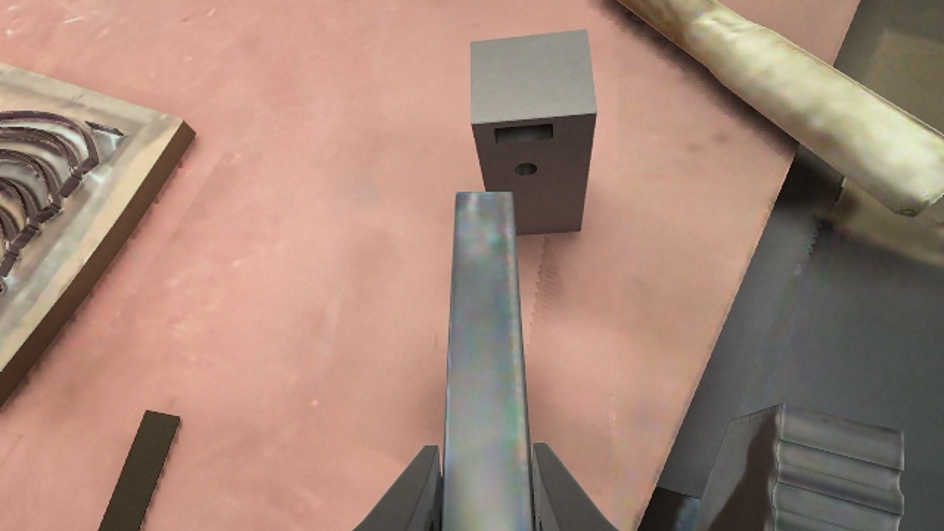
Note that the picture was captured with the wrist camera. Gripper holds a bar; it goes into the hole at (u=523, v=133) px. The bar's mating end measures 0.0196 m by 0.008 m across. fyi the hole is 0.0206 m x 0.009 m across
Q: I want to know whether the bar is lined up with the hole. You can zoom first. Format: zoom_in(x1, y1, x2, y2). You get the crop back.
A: zoom_in(240, 40, 650, 450)
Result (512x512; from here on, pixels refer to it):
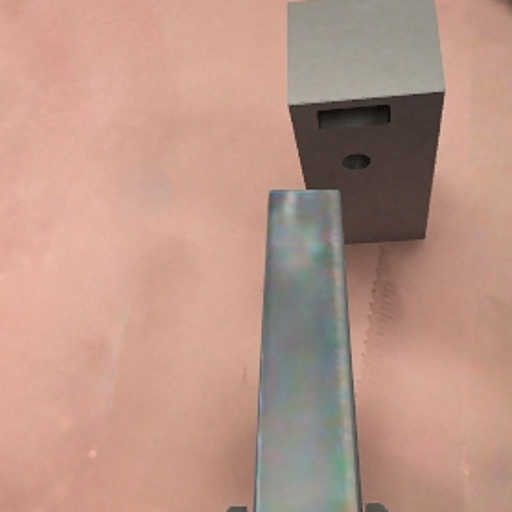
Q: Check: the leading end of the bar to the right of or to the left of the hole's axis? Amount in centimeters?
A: 1.44 cm left
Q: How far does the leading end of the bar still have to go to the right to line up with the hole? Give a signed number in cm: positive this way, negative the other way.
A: 1.44
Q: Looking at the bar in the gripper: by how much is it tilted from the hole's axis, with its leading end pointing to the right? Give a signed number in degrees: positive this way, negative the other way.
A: -1
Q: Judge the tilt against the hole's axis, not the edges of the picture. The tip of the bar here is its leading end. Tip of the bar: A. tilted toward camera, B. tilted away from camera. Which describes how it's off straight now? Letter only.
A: B
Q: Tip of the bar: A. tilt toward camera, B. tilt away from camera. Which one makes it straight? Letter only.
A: A
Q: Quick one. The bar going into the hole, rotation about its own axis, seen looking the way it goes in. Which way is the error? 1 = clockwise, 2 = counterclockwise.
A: 1
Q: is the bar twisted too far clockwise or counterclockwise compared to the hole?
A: clockwise
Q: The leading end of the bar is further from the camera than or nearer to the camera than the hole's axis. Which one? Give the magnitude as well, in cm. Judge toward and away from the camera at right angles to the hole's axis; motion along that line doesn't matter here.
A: 0.38 cm further
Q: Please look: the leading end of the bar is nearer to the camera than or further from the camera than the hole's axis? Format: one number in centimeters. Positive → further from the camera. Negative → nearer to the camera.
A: 0.38
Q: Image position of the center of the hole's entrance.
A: (353, 117)
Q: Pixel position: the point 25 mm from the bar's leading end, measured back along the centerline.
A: (305, 264)
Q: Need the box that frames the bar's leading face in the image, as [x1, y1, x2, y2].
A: [268, 187, 340, 210]
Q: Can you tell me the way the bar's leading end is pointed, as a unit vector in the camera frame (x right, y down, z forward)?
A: [0.01, -0.74, 0.68]
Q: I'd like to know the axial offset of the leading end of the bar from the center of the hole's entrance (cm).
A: 2.33
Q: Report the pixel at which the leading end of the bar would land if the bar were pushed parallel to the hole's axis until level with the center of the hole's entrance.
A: (303, 128)
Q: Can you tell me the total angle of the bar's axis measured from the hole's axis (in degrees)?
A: 20
